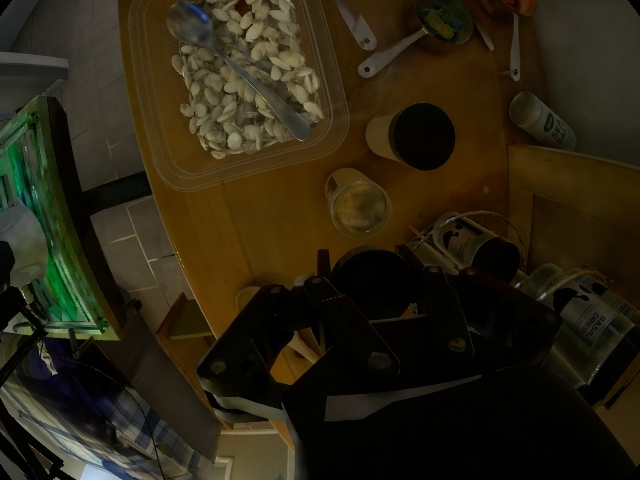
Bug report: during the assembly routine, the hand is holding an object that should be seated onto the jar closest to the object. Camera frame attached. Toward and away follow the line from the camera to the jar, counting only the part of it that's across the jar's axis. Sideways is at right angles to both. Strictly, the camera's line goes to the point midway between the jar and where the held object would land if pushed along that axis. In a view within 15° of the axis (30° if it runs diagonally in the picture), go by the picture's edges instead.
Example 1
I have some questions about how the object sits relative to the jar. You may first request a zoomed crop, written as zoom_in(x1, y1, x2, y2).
zoom_in(270, 150, 470, 350)
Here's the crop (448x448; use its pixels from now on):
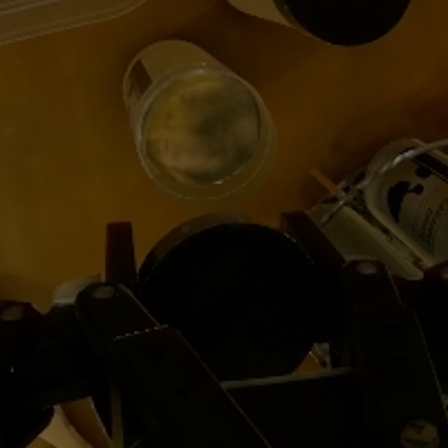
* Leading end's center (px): (221, 300)
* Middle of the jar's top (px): (213, 148)
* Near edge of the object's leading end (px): (179, 224)
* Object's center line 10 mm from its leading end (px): (231, 315)
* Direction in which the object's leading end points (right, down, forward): [-0.05, -0.19, 0.98]
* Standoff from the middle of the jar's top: 40 mm
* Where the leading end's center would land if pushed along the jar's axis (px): (194, 232)
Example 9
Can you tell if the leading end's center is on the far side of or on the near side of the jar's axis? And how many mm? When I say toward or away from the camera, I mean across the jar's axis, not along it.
21 mm to the far side
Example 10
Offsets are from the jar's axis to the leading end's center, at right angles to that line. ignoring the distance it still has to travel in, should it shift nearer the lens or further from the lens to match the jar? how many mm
nearer the lens, 21 mm
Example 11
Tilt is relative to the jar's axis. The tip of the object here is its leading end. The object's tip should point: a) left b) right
b
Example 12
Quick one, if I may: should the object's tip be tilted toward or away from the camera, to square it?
Toward
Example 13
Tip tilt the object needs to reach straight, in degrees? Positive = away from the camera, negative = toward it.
-9.6°
